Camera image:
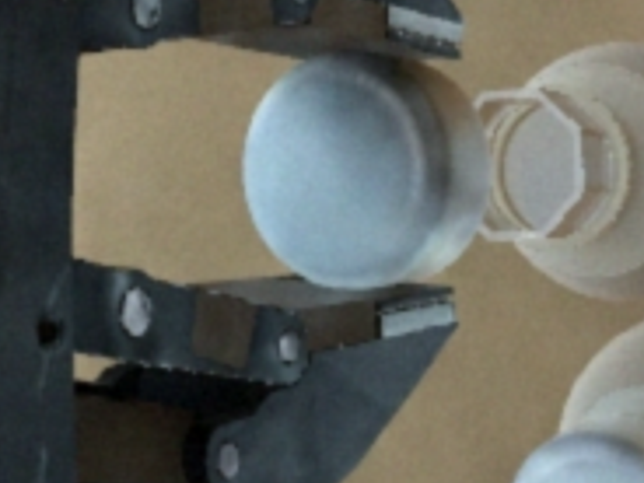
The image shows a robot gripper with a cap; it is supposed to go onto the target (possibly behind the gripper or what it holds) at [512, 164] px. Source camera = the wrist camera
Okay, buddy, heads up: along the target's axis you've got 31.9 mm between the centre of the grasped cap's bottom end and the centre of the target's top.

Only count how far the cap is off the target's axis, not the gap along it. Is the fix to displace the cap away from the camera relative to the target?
No
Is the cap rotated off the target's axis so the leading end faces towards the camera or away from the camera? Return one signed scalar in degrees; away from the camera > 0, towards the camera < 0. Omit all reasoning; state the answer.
3
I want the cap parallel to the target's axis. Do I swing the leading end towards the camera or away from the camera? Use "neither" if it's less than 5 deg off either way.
neither
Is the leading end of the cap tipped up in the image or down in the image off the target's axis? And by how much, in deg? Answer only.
0 deg
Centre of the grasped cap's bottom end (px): (392, 170)
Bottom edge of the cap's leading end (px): (390, 283)
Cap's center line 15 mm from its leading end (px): (346, 169)
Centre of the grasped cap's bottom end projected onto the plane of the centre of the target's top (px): (479, 173)
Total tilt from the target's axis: 3 deg
